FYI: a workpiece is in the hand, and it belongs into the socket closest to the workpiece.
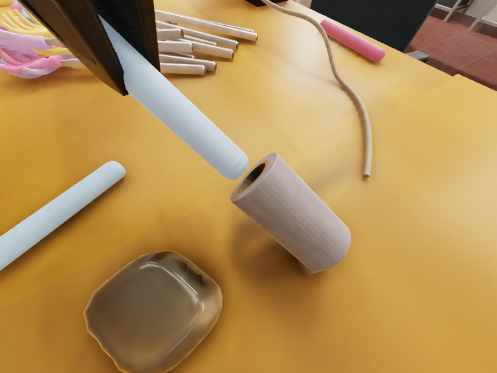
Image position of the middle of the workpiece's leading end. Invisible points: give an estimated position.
[243, 173]
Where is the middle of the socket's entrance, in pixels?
[252, 176]
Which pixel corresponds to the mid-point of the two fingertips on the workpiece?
[115, 67]
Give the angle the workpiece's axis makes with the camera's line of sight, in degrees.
82
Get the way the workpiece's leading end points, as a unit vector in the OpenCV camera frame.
[0.73, 0.65, 0.22]
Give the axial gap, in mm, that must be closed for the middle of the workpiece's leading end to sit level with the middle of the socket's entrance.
4.4 mm
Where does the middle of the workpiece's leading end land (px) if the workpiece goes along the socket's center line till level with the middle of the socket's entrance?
[250, 179]
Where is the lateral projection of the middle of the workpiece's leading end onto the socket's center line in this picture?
[245, 169]
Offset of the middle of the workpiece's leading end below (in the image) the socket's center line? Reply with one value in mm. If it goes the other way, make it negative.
1.8
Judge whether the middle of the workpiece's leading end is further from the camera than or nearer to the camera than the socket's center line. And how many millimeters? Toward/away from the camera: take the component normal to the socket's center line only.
1.7 mm nearer
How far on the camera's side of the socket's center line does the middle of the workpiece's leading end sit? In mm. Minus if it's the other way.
1.7
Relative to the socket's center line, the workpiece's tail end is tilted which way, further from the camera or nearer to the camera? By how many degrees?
2 degrees further
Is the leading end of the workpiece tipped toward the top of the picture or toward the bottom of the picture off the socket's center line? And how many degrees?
1 degree up
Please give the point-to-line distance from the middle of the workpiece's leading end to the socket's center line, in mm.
2.5
